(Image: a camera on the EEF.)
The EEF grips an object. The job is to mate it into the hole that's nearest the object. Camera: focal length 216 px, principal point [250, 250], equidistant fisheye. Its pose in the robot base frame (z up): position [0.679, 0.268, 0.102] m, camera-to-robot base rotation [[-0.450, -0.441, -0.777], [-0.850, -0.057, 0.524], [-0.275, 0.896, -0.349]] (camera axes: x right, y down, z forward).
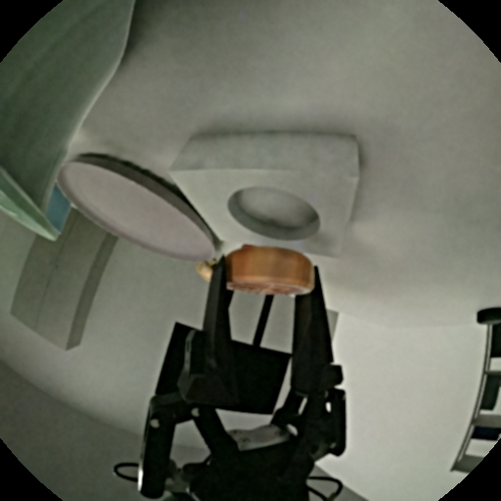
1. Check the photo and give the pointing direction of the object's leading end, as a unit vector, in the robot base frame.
[0.15, 0.14, -0.98]

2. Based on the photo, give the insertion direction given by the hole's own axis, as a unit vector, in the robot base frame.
[0.00, 0.00, -1.00]
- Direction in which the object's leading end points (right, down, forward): [0.08, -0.95, 0.30]
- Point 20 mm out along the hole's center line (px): [265, 246]
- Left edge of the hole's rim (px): [227, 206]
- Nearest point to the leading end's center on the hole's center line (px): [263, 251]

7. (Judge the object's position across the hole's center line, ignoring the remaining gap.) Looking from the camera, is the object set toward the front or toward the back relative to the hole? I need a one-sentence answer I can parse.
It is set toward the back.

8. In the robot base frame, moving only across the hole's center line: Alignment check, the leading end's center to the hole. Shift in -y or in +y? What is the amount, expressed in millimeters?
0.3 mm -y
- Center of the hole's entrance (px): [272, 217]
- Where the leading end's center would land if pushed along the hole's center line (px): [277, 224]
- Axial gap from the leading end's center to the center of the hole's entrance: 23.2 mm
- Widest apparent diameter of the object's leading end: 78 px
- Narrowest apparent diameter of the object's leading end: 22 px

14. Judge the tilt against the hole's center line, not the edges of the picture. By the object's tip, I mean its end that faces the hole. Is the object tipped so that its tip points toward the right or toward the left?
Its tip points toward the left.

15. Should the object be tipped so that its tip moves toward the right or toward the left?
Its tip should move toward the right.
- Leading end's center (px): [268, 256]

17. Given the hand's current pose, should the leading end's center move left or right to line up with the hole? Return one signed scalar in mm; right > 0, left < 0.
-3.7

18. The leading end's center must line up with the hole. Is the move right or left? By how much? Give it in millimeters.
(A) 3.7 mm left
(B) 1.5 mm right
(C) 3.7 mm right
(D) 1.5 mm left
A

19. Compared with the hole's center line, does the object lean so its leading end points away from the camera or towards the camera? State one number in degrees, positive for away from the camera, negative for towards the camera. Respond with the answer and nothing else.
-3
